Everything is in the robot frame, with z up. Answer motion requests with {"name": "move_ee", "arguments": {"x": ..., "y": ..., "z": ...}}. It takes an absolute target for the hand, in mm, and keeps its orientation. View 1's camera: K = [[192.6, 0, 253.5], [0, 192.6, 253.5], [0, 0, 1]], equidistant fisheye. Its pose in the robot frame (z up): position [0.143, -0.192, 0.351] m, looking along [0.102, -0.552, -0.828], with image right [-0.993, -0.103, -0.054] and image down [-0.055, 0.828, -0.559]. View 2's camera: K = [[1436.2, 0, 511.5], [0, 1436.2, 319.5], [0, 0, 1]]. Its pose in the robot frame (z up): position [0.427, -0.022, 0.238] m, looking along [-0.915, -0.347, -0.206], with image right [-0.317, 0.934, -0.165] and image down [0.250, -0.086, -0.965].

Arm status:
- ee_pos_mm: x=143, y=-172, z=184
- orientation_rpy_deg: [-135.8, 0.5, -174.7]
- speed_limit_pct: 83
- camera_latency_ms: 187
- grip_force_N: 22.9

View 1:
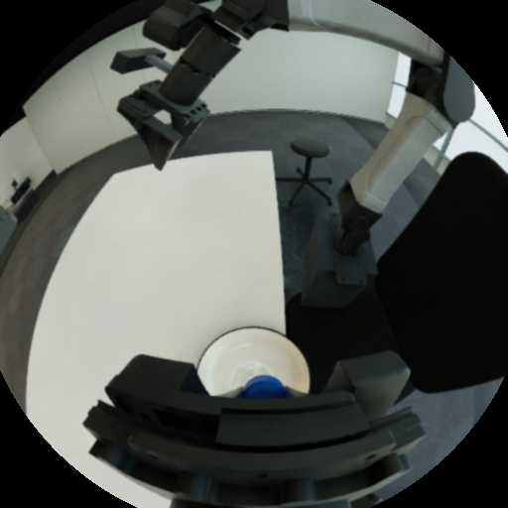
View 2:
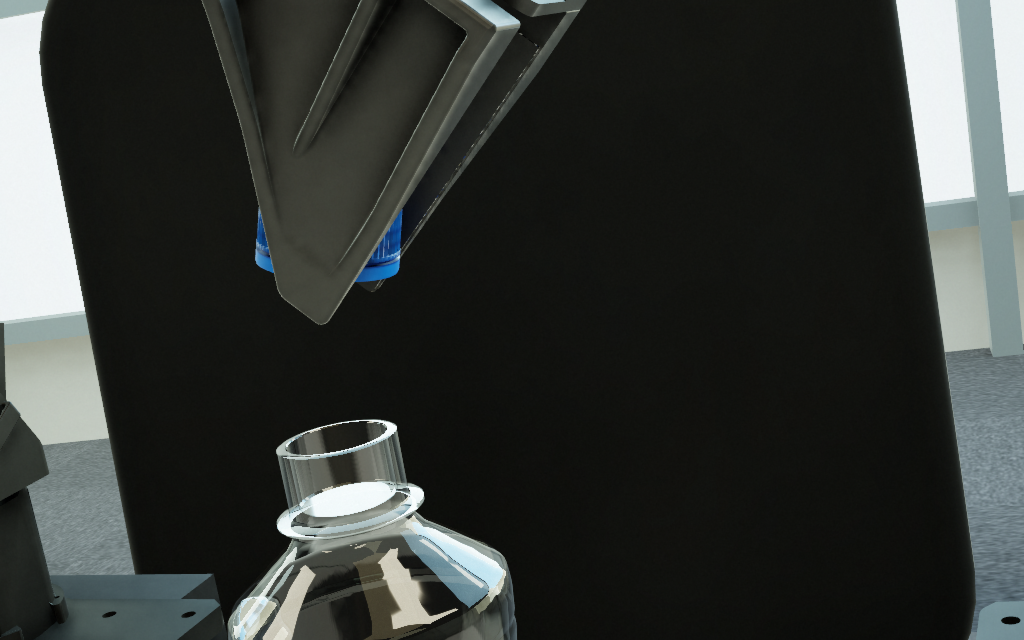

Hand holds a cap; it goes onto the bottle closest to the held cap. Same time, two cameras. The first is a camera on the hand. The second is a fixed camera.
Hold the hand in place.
{"name": "move_ee", "arguments": {"x": 143, "y": -172, "z": 184}}
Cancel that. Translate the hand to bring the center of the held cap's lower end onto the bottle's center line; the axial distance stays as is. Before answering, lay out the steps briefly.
Now at x=143, y=-172, z=184
Move by x=17, y=3, z=0
x: 143 + 17 = 160
y: -172 + 3 = -169
z: 184 + 0 = 184
Answer: {"name": "move_ee", "arguments": {"x": 160, "y": -169, "z": 184}}
